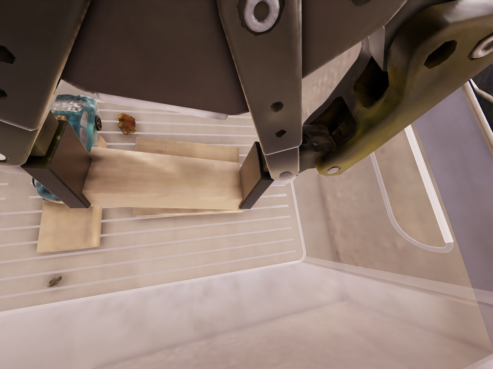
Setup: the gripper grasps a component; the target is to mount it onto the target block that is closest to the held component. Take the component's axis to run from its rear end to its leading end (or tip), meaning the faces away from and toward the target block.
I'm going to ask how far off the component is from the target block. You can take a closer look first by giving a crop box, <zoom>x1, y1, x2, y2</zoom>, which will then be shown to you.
<zoom>20, 60, 290, 330</zoom>
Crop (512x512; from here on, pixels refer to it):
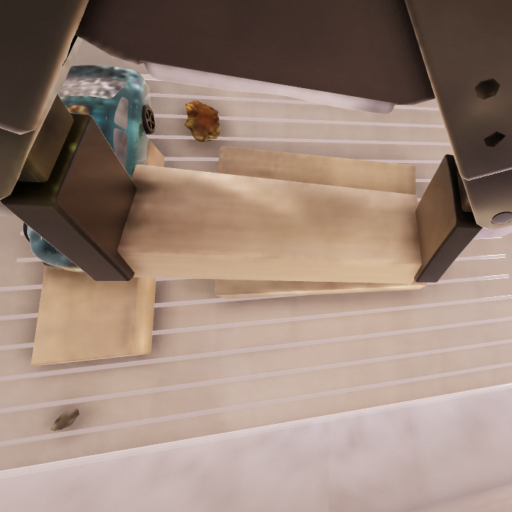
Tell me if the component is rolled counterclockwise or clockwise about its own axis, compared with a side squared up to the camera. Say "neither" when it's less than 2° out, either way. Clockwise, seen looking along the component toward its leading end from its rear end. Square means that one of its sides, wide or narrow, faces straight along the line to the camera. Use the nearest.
neither
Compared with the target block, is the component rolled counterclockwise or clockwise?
Clockwise
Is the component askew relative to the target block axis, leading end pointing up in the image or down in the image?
Down
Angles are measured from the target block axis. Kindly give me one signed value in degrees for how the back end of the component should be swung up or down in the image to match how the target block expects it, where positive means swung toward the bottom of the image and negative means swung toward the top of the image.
+16°
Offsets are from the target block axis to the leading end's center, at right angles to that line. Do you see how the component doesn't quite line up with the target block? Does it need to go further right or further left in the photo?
It needs to go further right.
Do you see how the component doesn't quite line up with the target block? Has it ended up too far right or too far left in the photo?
It's ended up too far left.
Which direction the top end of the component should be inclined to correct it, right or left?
It should be inclined to the left.
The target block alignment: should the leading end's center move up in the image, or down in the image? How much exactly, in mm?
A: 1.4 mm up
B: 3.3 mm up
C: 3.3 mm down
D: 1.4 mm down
A
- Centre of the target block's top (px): (328, 257)
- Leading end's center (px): (289, 243)
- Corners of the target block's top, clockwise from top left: (219, 224), (423, 224), (427, 287), (214, 296)
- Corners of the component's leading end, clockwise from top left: (151, 196), (405, 218), (411, 284), (126, 277)
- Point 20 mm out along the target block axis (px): (327, 244)
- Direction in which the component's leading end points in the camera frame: [-0.33, 0.50, 0.80]
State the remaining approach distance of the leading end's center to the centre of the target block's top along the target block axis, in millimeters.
Hard to tell when looking along the axis: probably 21 to 36 mm. A look from the side would settle it.
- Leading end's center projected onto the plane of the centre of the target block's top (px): (296, 259)
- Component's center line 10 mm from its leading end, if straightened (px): (285, 234)
